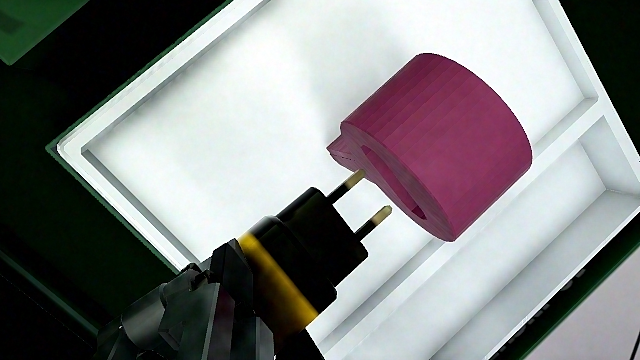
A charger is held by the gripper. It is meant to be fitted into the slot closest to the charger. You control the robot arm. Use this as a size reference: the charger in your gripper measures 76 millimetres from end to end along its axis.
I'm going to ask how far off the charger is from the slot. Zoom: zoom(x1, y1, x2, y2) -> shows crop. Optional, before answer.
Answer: zoom(220, 70, 460, 310)
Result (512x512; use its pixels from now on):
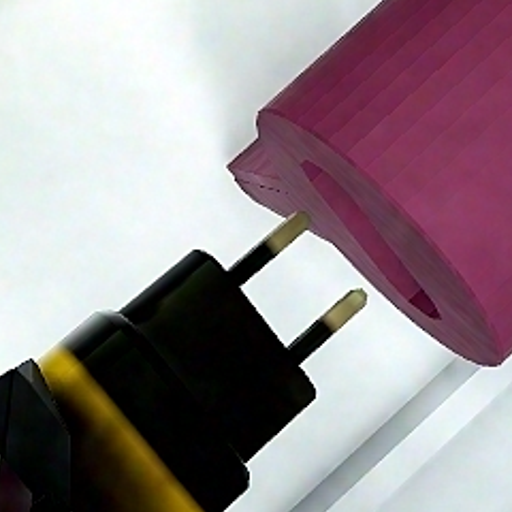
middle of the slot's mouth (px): [370, 241]
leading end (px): [335, 254]
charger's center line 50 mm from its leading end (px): [123, 440]
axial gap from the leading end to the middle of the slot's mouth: 6.3 mm
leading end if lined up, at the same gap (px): [345, 264]
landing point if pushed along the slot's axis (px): [361, 230]
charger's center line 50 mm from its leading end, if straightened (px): [129, 445]
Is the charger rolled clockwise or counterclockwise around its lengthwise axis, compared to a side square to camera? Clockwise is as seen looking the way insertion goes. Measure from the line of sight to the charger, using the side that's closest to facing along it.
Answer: clockwise
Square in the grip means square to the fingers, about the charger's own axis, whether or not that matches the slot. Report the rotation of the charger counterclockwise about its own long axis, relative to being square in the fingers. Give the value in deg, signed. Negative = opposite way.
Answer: 6.3
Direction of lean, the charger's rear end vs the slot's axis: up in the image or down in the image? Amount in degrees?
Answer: up, 1.4 deg
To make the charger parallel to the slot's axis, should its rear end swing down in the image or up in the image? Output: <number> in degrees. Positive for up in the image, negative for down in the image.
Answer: -1.4
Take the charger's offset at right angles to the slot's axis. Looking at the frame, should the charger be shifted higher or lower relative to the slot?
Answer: Lower
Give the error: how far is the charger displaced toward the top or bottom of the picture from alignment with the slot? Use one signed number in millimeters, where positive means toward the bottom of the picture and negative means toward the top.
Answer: -2.6 mm
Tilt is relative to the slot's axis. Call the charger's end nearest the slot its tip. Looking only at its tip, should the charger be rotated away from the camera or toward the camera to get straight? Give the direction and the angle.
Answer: Toward the camera, 7.1°
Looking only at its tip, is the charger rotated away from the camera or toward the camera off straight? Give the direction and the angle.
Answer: Away from the camera, 7.1°
